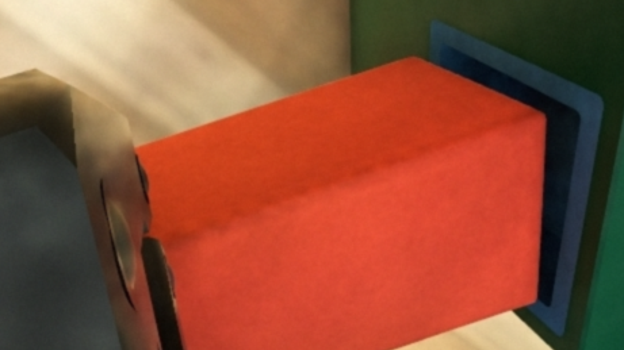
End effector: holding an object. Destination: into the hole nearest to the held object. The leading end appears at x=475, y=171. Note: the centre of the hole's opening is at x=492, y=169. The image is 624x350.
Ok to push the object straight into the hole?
No. Swing the object's tail end 4° up in the image, pivoting on its leading end. Twist it 2° clockwise, as seen from its tail end. Then push it straight in.
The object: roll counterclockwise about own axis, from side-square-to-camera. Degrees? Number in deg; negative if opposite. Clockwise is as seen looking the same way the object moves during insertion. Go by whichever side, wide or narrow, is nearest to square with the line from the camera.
-33
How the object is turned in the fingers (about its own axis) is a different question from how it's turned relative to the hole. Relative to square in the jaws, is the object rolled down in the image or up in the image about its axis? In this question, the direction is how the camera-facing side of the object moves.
Up
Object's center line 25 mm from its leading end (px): x=349, y=212
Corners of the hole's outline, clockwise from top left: x=440, y=41, x=582, y=111, x=550, y=310, x=433, y=207
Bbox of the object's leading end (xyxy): [414, 53, 551, 303]
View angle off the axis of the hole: 60°
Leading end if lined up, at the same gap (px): x=476, y=173
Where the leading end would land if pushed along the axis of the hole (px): x=491, y=167
